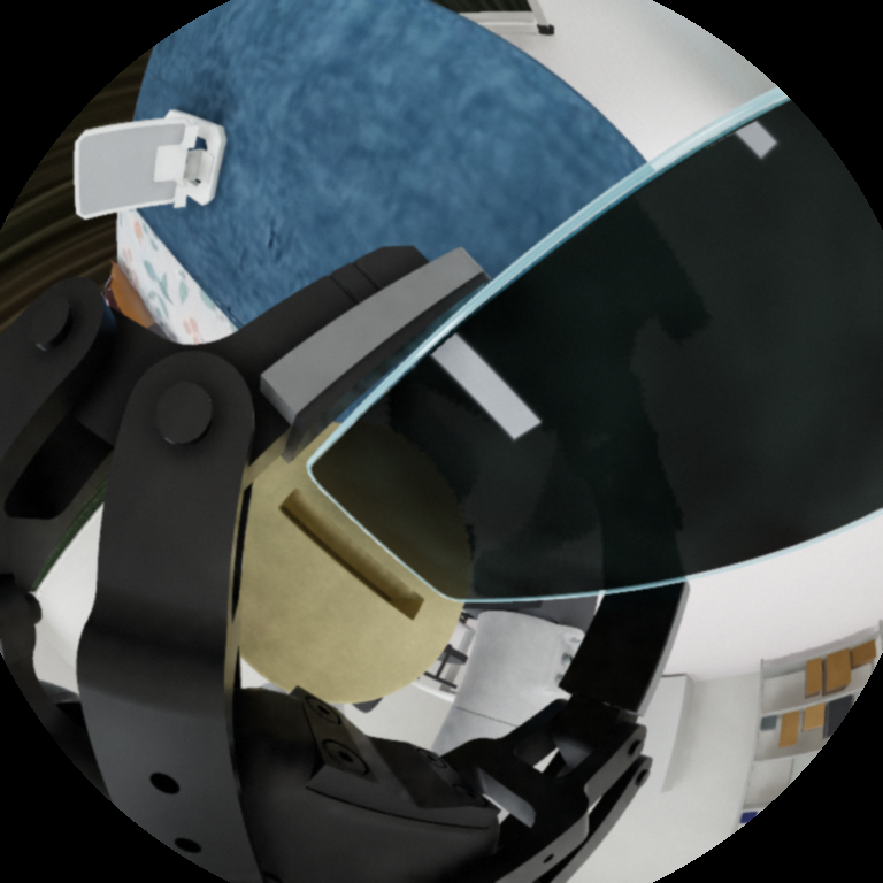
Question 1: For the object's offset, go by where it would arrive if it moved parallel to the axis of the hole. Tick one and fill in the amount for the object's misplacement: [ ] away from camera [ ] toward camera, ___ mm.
Away from camera, 1 mm
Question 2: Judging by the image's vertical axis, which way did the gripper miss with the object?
Up
